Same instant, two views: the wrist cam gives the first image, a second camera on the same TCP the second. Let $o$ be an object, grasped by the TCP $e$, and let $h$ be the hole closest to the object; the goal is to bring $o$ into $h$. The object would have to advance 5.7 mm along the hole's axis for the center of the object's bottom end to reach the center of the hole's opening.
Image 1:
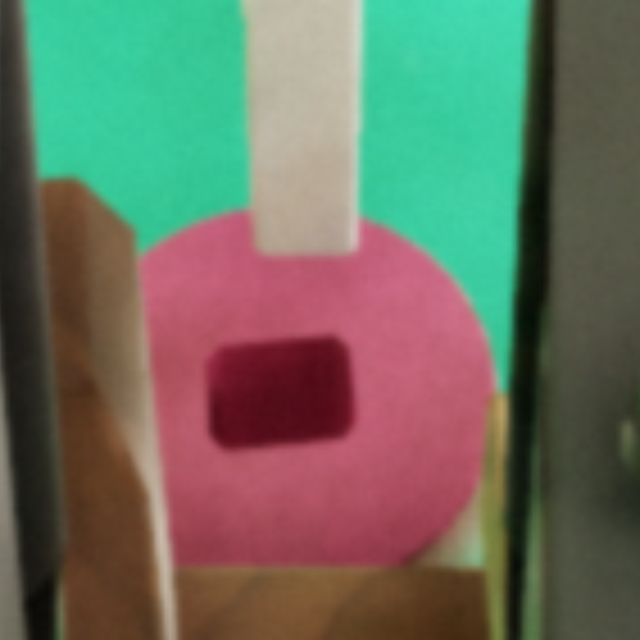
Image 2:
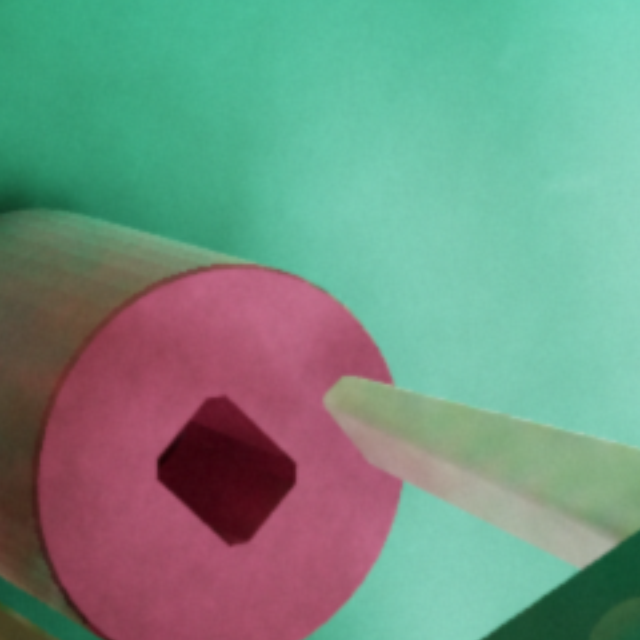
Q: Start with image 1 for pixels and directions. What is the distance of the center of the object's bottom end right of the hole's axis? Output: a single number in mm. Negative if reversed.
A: +2
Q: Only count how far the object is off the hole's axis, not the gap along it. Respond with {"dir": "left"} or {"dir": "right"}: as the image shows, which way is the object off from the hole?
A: {"dir": "right"}
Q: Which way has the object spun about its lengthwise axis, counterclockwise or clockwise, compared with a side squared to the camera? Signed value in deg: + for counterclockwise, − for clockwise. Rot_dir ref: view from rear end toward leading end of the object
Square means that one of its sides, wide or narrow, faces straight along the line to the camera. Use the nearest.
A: -2
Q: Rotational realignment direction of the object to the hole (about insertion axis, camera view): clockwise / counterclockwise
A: counterclockwise
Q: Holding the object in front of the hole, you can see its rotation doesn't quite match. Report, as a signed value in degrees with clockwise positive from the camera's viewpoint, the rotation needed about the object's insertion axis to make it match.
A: -6 degrees
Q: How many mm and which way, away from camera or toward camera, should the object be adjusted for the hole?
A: 8 mm toward the camera.
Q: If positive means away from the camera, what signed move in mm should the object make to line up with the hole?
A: -8 mm
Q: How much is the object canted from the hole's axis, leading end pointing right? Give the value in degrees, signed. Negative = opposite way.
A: 0
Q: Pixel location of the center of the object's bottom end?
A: x=305, y=239
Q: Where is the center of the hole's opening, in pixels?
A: x=280, y=392
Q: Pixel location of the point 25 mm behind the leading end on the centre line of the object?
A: x=303, y=30
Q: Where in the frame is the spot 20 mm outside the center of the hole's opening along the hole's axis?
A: x=276, y=240
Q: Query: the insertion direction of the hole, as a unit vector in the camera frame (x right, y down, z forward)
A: [-0.08, 0.66, 0.75]
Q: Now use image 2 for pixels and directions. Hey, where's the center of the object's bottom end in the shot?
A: x=357, y=418
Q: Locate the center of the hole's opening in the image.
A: x=227, y=471
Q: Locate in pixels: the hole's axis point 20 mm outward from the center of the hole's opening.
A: x=363, y=530
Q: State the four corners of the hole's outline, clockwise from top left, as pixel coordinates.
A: x=216, y=386, x=305, y=471, x=238, y=554, x=147, y=470
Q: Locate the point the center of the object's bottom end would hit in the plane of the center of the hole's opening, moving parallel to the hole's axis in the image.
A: x=319, y=404
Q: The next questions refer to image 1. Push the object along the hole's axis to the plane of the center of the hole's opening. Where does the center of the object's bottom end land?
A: x=306, y=282
